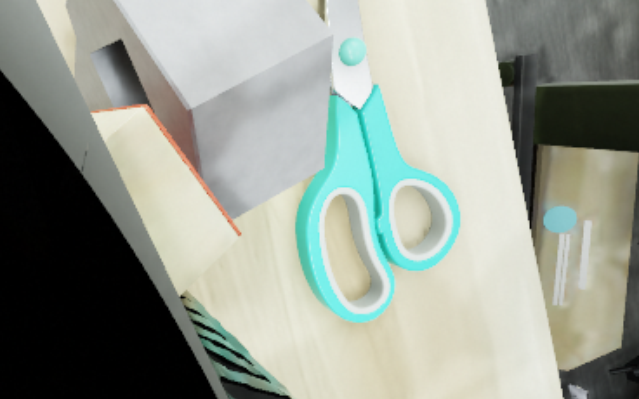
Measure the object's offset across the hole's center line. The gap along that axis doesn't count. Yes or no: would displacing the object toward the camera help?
No

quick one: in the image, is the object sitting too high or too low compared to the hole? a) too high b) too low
b

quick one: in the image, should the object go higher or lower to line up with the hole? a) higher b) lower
a

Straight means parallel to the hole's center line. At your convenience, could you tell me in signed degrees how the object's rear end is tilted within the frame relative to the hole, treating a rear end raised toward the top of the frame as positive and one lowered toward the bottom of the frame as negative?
-14°

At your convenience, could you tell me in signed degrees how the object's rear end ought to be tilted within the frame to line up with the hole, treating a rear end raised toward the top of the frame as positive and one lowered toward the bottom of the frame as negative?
+14°

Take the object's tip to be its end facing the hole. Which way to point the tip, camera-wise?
Toward the camera.

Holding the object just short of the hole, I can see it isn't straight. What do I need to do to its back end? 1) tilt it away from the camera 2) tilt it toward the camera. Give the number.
1
